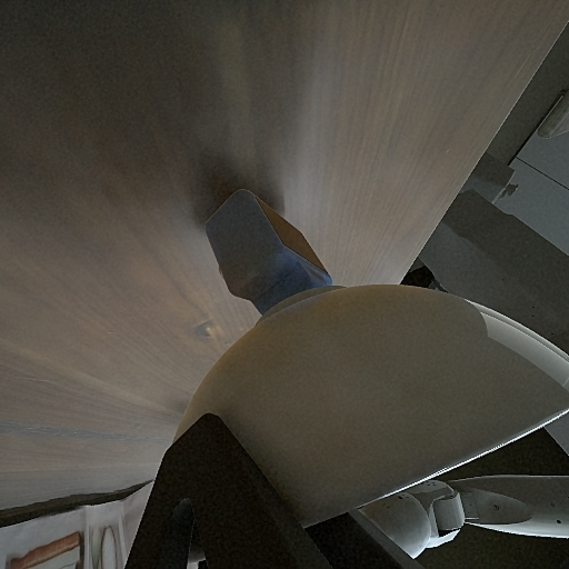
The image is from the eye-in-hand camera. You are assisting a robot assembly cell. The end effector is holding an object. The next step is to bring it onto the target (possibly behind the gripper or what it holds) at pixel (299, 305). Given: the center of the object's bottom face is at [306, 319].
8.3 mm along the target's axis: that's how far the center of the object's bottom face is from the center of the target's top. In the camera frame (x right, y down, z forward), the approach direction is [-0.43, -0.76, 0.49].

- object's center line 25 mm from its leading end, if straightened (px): [331, 365]
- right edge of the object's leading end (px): [357, 297]

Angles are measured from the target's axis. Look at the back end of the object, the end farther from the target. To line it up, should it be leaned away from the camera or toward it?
Away
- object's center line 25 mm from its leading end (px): [325, 366]
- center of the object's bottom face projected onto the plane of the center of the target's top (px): [298, 306]
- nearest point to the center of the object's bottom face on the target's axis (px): [306, 318]

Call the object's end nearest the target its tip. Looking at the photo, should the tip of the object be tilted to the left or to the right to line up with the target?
To the left.

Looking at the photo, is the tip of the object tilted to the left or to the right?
To the right.
